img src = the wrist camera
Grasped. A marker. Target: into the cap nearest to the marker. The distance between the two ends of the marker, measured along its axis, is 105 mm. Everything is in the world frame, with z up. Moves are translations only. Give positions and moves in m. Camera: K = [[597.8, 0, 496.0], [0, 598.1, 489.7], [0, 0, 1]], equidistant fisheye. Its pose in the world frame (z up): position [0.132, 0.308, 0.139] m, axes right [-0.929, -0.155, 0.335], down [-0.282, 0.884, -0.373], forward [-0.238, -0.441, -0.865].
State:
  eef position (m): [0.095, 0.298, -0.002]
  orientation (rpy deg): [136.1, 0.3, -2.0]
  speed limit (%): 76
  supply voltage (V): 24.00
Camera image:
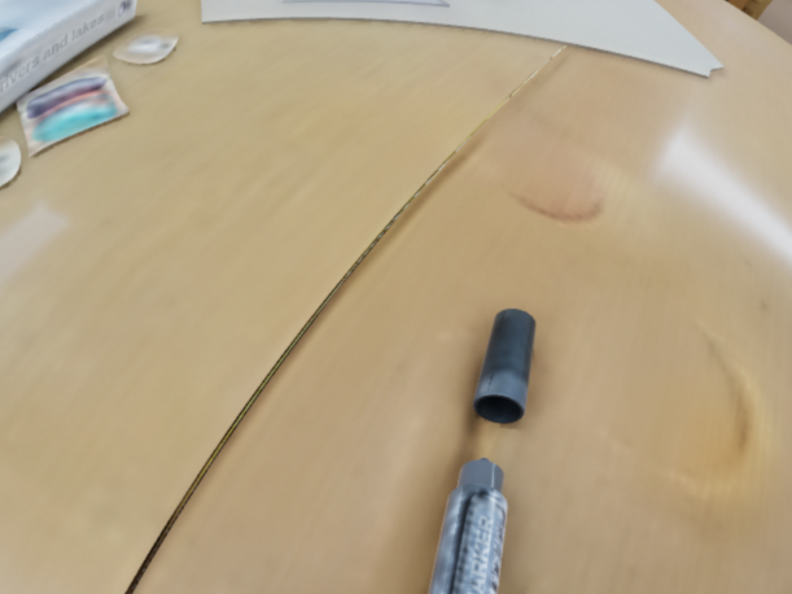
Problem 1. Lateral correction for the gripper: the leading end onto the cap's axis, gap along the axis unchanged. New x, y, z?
[0.093, 0.298, -0.003]

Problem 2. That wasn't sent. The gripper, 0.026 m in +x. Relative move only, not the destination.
[0.026, 0.000, 0.000]
